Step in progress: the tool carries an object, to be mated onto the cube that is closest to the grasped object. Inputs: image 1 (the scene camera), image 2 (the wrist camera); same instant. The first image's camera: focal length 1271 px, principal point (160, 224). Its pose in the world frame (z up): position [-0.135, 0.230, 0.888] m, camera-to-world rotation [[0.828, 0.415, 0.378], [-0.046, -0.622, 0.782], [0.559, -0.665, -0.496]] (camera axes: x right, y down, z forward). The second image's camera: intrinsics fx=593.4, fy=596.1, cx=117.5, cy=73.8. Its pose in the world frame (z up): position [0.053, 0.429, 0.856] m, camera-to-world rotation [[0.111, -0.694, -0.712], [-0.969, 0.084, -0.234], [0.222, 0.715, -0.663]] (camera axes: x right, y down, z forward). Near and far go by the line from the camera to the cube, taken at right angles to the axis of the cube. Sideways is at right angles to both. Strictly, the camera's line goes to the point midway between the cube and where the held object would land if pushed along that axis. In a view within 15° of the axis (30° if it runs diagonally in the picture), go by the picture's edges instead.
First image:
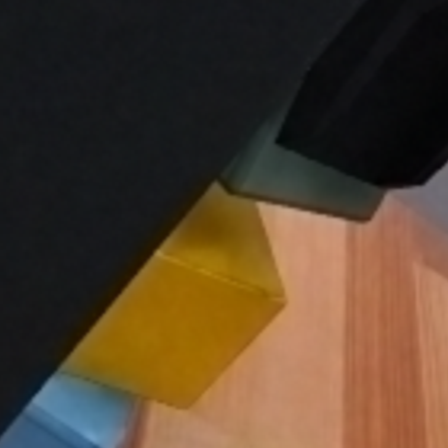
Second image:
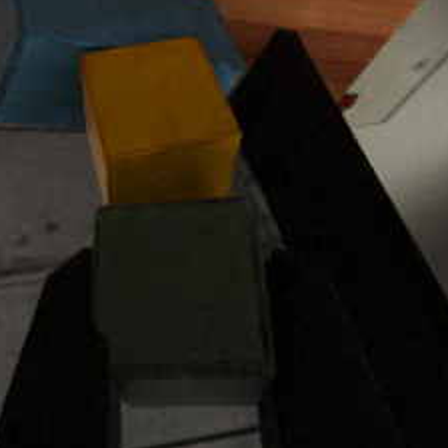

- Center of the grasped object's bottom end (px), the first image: (253, 167)
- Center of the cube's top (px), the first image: (206, 215)
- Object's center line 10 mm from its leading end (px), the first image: (281, 112)
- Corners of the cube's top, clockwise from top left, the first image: (121, 130), (255, 188), (293, 304), (147, 248)
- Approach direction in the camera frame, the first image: [-0.56, 0.66, 0.50]
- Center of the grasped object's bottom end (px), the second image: (183, 230)
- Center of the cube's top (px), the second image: (172, 186)
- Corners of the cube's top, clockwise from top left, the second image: (105, 161), (244, 132), (228, 206), (109, 232)
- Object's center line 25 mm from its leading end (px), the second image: (188, 370)
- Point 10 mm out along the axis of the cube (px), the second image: (186, 228)
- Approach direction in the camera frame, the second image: [-0.22, -0.72, 0.66]
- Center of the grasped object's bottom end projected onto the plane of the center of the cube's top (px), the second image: (167, 183)
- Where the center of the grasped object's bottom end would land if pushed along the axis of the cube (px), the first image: (212, 214)

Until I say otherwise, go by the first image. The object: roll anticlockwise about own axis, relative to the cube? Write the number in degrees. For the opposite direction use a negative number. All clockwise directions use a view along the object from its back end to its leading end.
12

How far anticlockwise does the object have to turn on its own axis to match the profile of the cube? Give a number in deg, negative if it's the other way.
-12

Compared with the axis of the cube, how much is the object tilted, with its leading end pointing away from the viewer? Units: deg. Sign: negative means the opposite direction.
-9

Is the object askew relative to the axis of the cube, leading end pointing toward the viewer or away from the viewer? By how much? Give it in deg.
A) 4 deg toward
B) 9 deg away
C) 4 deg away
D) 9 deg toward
D

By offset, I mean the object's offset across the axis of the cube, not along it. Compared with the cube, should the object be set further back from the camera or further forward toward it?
Further forward

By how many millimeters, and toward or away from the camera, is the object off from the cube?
2 mm away from the camera.

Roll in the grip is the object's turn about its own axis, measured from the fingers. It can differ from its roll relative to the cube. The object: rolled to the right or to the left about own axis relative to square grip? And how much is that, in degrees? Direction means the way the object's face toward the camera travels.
Right, 8 deg

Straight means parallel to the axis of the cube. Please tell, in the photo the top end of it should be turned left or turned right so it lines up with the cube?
right

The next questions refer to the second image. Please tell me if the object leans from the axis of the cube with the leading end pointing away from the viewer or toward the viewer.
Toward

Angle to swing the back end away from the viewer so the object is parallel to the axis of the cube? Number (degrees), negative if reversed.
-2
